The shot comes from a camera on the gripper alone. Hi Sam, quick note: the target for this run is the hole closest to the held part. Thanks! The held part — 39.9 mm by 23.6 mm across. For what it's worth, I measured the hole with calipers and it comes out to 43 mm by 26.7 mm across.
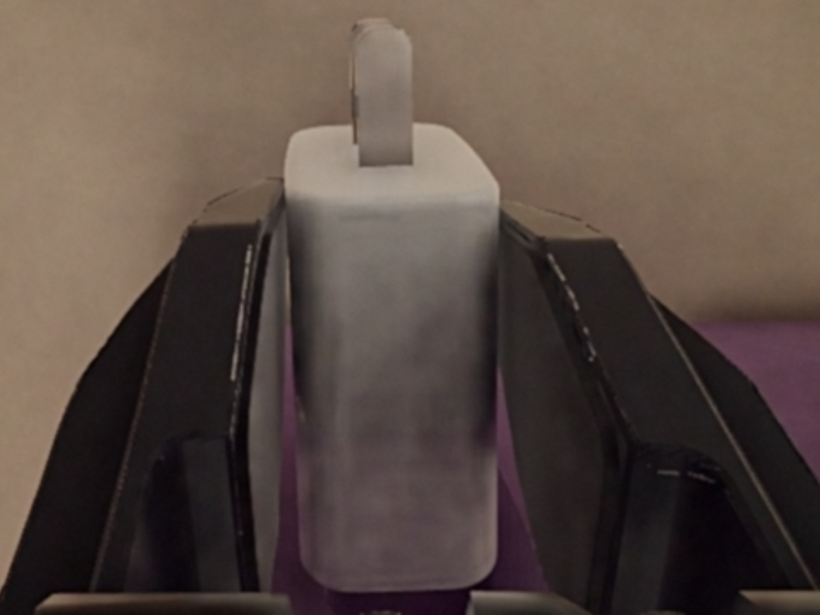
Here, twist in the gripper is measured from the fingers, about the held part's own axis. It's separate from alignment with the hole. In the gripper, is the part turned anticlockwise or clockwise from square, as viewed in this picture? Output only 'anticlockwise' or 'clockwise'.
anticlockwise

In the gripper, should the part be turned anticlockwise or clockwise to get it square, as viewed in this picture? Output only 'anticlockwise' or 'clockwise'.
clockwise

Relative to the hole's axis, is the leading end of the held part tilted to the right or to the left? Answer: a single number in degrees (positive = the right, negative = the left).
1

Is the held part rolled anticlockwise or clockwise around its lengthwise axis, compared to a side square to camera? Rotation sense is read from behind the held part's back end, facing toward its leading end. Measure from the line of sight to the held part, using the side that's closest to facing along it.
anticlockwise

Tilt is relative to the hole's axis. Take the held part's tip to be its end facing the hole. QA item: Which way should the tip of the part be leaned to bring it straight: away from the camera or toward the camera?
The tip should be leaned 5° toward the camera.

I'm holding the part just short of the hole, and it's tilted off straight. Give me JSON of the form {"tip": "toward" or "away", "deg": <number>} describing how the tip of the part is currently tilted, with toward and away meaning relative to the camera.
{"tip": "away", "deg": 5}
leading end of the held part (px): (387, 485)
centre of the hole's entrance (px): (421, 519)
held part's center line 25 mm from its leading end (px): (383, 307)
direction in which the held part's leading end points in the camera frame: [0.03, 0.98, 0.18]
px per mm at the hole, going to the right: 7.6
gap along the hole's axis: 4.6 mm
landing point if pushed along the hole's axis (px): (387, 518)
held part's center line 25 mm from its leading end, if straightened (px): (387, 301)
